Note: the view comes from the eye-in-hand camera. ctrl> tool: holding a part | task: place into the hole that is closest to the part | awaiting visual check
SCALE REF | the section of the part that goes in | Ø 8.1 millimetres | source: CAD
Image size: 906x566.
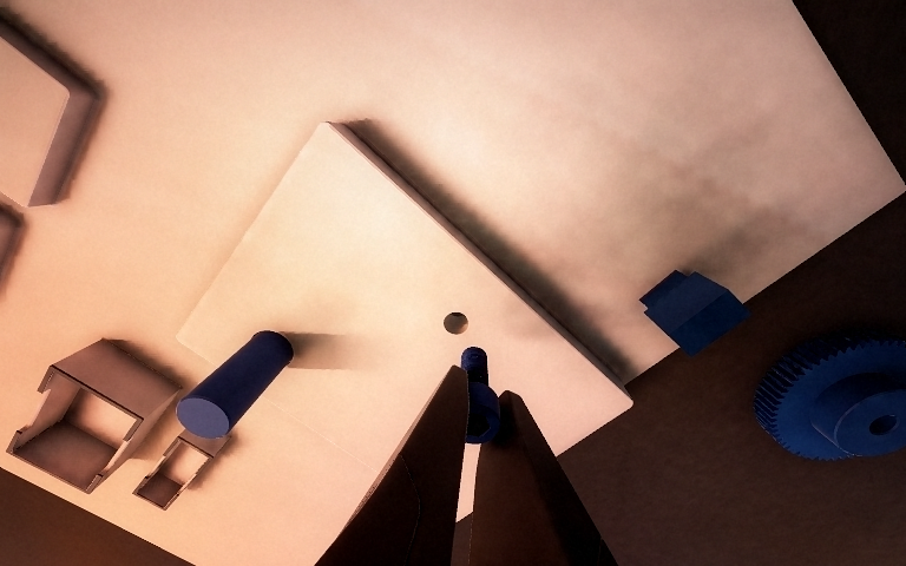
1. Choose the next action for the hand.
Shift the part 6 mm to the left and 2 mm nearer to the camera. Then slide it straight in.
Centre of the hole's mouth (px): (456, 323)
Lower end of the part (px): (474, 356)
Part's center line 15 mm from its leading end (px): (474, 387)
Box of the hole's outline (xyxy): [443, 312, 468, 334]
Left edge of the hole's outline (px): (443, 323)
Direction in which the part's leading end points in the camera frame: [0.06, -0.36, 0.93]
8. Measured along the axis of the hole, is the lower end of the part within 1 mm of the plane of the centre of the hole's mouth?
No
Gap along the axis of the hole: 18 mm
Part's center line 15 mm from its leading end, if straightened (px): (474, 388)
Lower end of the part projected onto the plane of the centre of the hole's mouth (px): (473, 328)
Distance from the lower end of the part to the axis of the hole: 7 mm
